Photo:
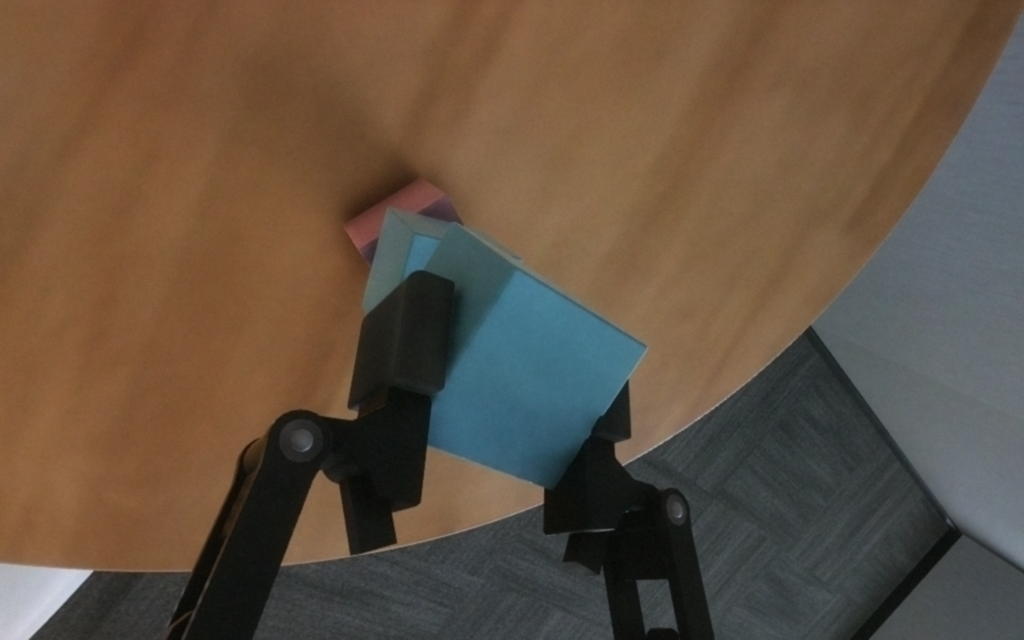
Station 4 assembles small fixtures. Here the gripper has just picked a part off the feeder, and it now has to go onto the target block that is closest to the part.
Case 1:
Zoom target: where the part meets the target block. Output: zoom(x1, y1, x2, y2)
zoom(230, 40, 580, 390)
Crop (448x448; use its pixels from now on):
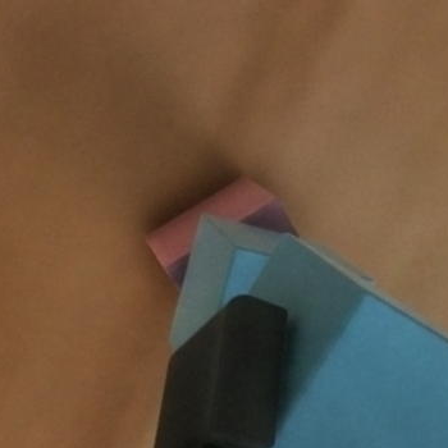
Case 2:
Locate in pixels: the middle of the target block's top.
[287, 336]
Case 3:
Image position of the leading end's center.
[311, 359]
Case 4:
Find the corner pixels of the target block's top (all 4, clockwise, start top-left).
[234, 245], [376, 279], [332, 413], [193, 395]
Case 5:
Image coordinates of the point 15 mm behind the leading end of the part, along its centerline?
[346, 398]
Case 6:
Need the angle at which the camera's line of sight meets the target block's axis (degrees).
27°
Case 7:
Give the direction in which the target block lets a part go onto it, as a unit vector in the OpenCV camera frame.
[-0.39, -0.37, 0.84]
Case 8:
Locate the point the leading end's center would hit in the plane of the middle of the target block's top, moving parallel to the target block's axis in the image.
[259, 301]
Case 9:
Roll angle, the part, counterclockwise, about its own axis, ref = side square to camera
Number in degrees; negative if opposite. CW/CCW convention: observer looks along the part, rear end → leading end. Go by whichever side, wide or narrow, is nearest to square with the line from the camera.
18
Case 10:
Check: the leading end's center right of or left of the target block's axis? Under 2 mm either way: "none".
left
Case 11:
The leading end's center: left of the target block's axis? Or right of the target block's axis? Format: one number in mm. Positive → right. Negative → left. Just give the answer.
-5.2
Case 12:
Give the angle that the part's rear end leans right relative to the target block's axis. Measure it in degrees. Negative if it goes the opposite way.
-1
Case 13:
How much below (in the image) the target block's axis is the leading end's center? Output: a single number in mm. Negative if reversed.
-7.9
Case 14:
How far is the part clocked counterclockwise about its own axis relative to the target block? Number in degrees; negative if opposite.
-16
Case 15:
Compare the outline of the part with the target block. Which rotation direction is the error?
Clockwise
